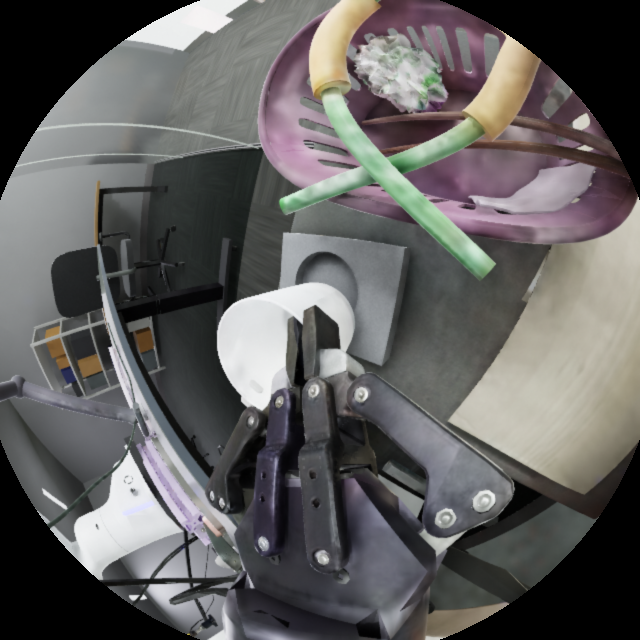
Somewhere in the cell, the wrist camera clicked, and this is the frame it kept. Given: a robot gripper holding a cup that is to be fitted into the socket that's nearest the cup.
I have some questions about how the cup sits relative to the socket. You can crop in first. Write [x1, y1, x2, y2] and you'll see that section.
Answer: [210, 180, 460, 430]
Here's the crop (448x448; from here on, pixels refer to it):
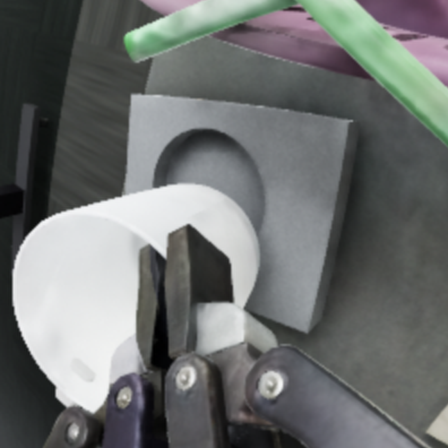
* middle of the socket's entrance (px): [204, 196]
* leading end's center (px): [194, 250]
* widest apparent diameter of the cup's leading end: 135 px
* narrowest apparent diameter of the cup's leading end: 118 px
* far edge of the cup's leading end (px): [139, 269]
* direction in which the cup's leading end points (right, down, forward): [0.34, -0.28, 0.90]
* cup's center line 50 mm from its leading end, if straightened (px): [118, 282]
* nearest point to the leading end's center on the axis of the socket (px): [187, 200]
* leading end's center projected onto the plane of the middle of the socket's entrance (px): [209, 244]
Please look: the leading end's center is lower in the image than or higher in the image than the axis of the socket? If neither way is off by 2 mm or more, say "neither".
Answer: lower
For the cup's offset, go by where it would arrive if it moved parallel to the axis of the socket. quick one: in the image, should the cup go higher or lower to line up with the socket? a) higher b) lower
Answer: a
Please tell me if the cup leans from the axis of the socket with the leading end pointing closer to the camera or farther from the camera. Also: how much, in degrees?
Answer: farther, 14°
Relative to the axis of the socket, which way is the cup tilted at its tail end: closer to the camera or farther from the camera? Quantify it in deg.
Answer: closer, 14°
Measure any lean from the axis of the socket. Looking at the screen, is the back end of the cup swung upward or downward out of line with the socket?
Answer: downward
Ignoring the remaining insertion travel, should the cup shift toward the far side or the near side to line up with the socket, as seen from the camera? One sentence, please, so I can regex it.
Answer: It should shift toward the near side.
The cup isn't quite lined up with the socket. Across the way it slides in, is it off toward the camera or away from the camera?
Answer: away
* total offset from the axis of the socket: 0.0242 m
